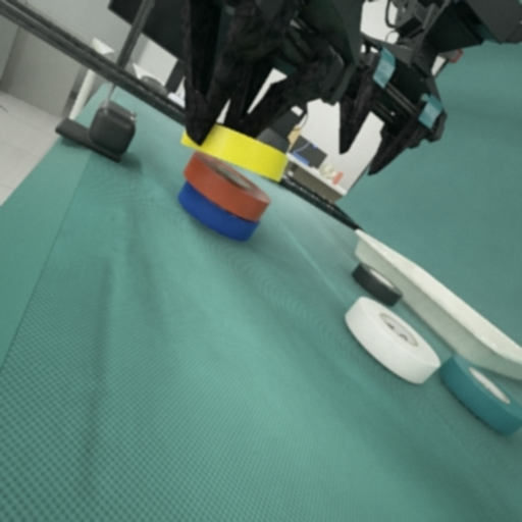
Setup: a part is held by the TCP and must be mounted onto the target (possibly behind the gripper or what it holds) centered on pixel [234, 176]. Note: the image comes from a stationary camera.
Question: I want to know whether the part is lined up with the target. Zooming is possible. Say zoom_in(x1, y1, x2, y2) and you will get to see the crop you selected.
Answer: zoom_in(90, 40, 320, 270)
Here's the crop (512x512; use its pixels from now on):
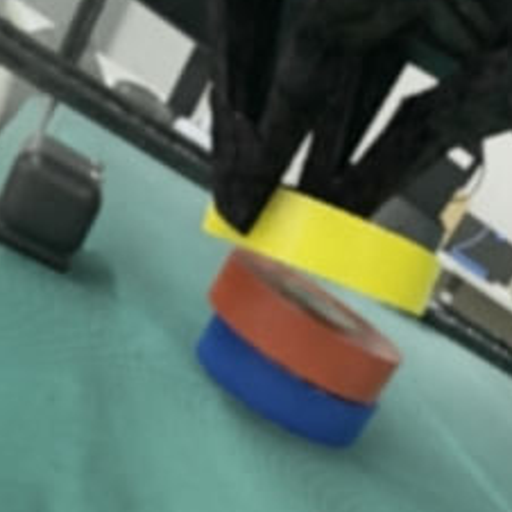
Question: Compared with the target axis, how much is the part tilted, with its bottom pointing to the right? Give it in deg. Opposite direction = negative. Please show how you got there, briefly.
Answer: Bottom at (314, 274)
10 mm back along its center line: (324, 245)
If it were straight, that would be at (330, 248)
The difference has a component of 6.5 px to the left
At about 3.1 px/mm, that's 6.5 / 3.1 = 2.1 mm
Its back end leans asin(2.1 / 10) = 12° that way, so its bottom points to the right
Final answer: 12
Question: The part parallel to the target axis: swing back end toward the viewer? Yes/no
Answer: yes
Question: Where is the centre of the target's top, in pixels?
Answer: (321, 304)
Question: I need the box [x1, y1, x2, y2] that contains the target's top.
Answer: [231, 246, 403, 361]
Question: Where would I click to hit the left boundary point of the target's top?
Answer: (232, 246)
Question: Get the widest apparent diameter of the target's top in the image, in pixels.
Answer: 205
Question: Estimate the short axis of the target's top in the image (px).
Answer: 31
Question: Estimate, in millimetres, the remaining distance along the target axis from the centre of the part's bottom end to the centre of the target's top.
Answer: 11.4 mm
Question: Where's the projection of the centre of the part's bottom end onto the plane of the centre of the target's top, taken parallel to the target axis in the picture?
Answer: (297, 303)
